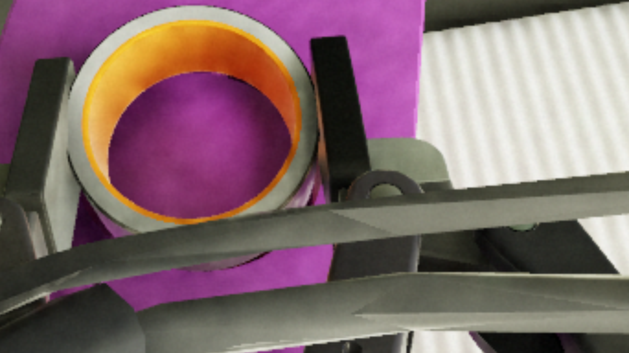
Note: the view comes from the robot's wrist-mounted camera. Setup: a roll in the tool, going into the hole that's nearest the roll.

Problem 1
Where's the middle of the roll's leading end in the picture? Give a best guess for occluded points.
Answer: [200, 156]
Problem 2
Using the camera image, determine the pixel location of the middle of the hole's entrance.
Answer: [198, 149]
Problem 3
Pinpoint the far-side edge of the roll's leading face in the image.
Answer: [213, 51]
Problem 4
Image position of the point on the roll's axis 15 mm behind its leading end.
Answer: [197, 131]
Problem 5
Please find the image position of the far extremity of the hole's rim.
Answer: [213, 42]
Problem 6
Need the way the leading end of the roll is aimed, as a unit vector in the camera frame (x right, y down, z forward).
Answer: [0.00, 0.44, 0.90]
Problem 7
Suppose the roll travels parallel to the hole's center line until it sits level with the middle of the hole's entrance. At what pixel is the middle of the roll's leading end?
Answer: [199, 163]
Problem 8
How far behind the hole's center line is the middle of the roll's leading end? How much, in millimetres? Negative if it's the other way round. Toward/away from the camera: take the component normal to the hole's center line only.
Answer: -3
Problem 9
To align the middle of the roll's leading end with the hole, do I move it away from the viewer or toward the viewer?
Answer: Away
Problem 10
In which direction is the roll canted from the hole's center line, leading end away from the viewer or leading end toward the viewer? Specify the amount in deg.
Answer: 6.9 degrees away
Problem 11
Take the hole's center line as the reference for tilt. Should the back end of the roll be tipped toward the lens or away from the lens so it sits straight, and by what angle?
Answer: Away from the lens, 6.9°
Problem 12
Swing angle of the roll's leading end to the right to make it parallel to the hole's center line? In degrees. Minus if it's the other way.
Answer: -4.6
